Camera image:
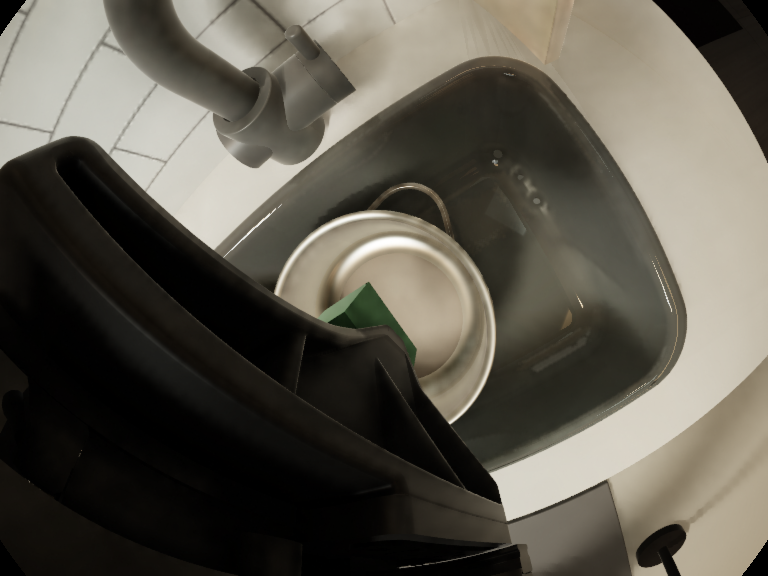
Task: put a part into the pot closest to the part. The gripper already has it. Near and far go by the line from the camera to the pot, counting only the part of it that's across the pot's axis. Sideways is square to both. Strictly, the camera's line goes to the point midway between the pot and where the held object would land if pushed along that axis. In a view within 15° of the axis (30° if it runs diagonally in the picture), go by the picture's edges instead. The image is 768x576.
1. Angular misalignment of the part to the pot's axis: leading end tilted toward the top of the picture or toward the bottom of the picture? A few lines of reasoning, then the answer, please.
Leading end at (370, 330)
10 mm back along its center line: (365, 339)
If it were straight, that would be at (362, 334)
The difference has a component of 6.0 px toward the bottom of the picture
At about 2.32 px/mm, that's 6.0 / 2.32 = 2.6 mm
Its tail end leans asin(2.6 / 10) = 15° that way, so its leading end points toward the top of the picture
Final answer: Up
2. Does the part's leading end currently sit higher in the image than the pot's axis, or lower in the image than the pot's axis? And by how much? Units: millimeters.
1.9 mm higher
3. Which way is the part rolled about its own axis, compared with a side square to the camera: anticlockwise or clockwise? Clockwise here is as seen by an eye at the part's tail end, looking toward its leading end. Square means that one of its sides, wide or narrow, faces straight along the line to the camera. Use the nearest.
Clockwise
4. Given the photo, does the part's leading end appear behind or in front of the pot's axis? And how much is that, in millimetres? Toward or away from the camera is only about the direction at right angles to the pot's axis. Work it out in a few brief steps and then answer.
Leading end at (370, 330), pot at (369, 334)
Gap along the axis ≈ 9.0 mm
Pushed straight in, it lands at (376, 326)
Its miss has a component of 10.3 px toward the viewer
Scale that way ≈ 1.89 px/mm
Offset = 10.3 / 1.89 = 5.4 mm
Final answer: 5.4 mm in front
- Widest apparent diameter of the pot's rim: 227 px
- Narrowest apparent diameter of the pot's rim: 211 px
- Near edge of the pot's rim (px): (474, 274)
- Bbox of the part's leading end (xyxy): [324, 281, 417, 372]
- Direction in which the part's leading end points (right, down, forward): [0.17, -0.29, 0.94]
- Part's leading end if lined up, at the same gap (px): (363, 338)
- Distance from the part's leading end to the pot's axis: 5.8 mm
